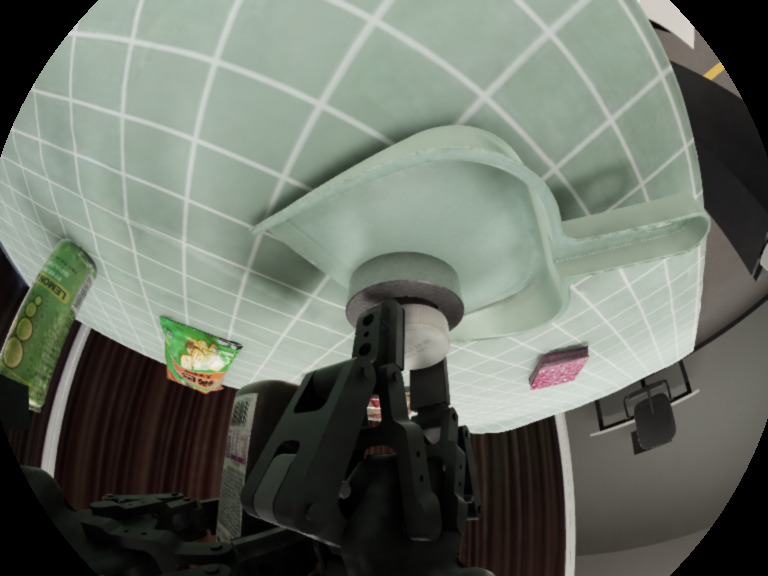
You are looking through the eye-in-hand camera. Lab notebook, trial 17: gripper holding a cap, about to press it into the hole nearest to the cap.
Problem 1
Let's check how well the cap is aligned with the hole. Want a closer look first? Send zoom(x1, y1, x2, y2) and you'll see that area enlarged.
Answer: zoom(360, 220, 500, 360)
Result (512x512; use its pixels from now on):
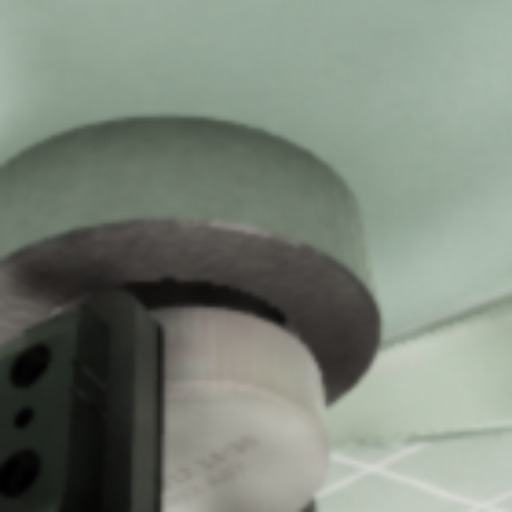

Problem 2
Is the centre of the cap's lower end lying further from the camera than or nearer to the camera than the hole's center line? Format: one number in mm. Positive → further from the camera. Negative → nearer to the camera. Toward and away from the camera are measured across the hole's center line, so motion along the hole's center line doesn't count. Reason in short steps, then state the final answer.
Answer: Leading end at (187, 396), hole at (164, 357)
Gap along the axis ≈ 7.2 mm
Pushed straight in, it lands at (186, 356)
Its miss has a component of 0.8 px nearer to the camera
Scale that way ≈ 3.24 px/mm
Offset = 0.8 / 3.24 = 0.2 mm
Final answer: -0.2

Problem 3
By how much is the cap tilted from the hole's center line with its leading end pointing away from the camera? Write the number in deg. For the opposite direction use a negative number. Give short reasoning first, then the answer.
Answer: Leading end at (187, 396)
10 mm back along its center line: (189, 449)
If it were straight, that would be at (189, 454)
The difference has a component of 4.7 px nearer to the camera
At about 2.89 px/mm, that's 4.7 / 2.89 = 1.6 mm
Its back end leans asin(1.6 / 10) = 9° that way, so its leading end points further from the camera
Final answer: 9

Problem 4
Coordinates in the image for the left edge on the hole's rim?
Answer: (30, 360)

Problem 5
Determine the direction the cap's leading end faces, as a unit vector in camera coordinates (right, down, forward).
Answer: [0.04, -0.69, 0.72]

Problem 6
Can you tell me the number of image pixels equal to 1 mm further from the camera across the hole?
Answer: 3.2
